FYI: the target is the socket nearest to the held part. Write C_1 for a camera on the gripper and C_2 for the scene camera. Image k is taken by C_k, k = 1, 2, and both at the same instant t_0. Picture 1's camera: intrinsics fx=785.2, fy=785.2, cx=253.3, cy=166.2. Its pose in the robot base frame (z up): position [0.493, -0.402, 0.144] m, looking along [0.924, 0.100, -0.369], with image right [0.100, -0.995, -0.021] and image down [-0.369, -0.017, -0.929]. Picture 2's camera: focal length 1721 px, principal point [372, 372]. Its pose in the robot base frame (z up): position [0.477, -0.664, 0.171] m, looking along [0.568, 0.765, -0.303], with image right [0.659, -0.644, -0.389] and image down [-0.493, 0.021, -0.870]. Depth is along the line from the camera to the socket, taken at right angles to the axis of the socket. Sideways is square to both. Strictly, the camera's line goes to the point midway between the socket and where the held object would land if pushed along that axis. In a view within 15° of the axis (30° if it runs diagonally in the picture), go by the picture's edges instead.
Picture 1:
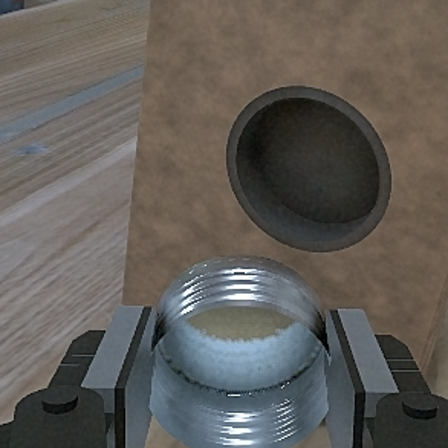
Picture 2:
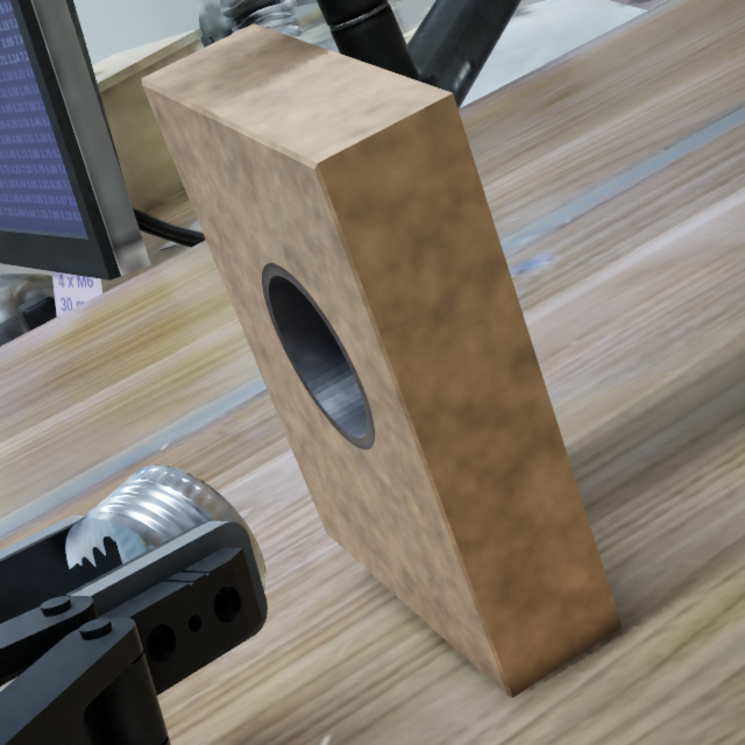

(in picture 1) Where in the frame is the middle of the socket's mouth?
[304, 172]

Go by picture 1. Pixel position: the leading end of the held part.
[240, 326]

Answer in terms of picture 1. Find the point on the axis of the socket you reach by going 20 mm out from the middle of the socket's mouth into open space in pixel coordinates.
[270, 204]

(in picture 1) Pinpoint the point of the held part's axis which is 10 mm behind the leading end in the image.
[239, 357]

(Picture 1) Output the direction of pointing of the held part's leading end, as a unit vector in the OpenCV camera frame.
[-0.01, -0.41, 0.91]

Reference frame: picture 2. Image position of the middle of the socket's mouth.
[317, 357]

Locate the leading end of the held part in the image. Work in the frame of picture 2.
[197, 537]

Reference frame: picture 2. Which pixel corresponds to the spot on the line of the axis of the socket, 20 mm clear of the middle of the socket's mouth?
[230, 405]

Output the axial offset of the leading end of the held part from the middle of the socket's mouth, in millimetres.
37.5 mm

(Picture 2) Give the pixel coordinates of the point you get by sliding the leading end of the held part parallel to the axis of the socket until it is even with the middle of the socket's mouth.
[357, 444]

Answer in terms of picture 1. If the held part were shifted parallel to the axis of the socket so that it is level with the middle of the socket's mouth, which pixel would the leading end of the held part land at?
[307, 248]

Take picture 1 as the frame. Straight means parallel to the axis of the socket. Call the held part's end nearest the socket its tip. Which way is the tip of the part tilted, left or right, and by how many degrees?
Left, 22 degrees

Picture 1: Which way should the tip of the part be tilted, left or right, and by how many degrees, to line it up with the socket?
Right, 22 degrees

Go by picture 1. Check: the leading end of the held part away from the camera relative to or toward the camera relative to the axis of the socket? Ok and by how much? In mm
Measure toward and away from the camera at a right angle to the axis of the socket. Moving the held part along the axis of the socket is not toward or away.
away, 15.3 mm

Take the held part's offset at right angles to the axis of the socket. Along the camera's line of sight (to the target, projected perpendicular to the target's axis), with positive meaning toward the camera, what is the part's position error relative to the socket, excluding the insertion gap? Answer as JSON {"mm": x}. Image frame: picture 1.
{"mm": -15.3}
